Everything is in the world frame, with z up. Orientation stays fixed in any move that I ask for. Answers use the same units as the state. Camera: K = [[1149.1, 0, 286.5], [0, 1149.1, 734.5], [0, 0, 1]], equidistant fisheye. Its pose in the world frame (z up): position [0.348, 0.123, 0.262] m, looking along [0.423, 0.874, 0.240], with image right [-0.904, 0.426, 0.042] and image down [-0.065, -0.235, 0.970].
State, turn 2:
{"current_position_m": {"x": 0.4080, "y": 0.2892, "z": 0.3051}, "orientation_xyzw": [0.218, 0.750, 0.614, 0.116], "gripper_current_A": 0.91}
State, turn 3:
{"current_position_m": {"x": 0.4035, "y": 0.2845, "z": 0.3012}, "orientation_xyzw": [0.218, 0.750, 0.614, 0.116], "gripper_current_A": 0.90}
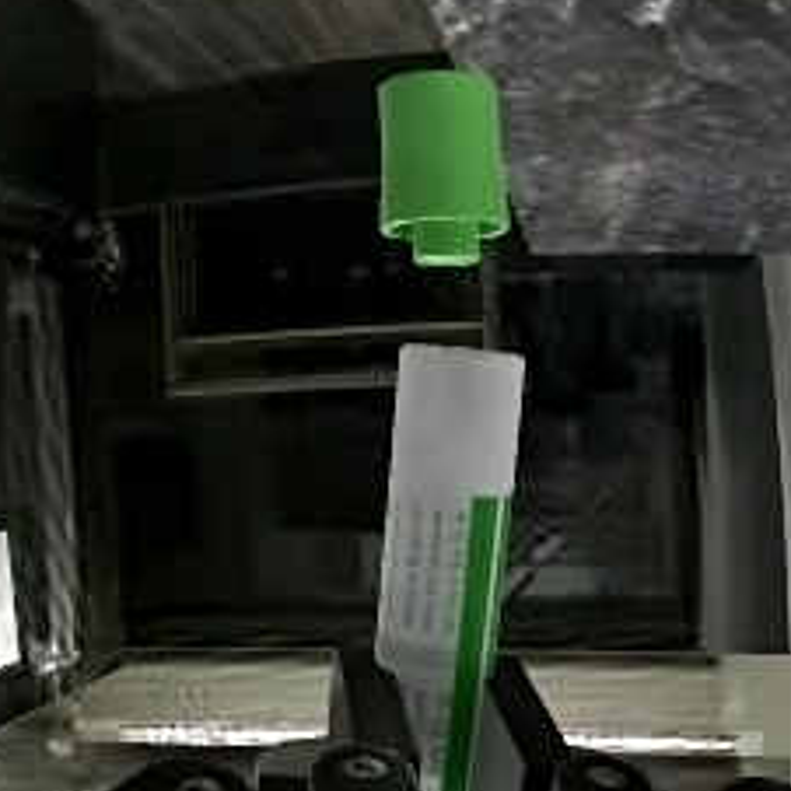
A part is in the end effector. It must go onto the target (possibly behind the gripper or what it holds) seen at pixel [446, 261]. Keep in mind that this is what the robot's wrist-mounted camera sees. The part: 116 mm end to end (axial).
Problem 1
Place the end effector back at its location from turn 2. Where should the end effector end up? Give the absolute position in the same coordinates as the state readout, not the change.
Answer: {"x": 0.4080, "y": 0.2892, "z": 0.3051}
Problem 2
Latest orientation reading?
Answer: [0.218, 0.750, 0.614, 0.116]
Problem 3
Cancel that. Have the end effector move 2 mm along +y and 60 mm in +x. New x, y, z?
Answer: {"x": 0.4635, "y": 0.2865, "z": 0.3012}
